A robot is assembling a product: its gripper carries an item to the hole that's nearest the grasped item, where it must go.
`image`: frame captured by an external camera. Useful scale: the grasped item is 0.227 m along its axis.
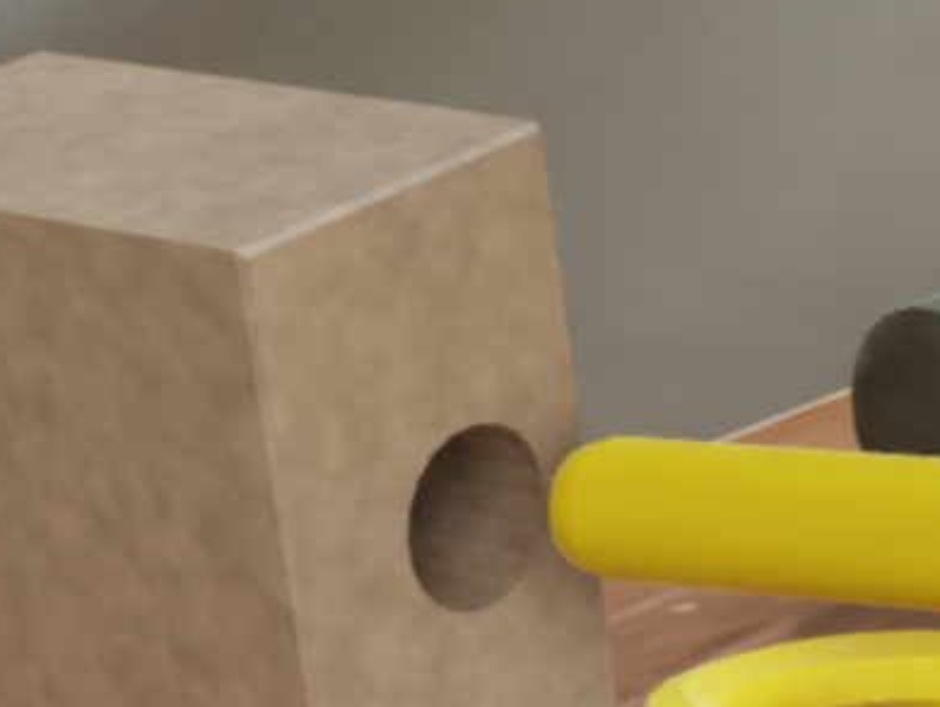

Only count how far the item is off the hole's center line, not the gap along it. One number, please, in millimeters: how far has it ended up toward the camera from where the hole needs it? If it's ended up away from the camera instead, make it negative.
+1 mm

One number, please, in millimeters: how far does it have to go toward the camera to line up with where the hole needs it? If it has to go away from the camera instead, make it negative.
-1 mm

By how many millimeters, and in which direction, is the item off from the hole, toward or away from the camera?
1 mm toward the camera

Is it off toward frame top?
Yes

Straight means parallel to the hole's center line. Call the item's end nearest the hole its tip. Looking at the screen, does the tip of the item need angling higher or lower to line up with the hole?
Higher

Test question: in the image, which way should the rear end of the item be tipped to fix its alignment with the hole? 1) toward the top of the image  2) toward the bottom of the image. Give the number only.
2

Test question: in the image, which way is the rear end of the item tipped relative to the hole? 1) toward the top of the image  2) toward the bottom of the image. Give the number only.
1
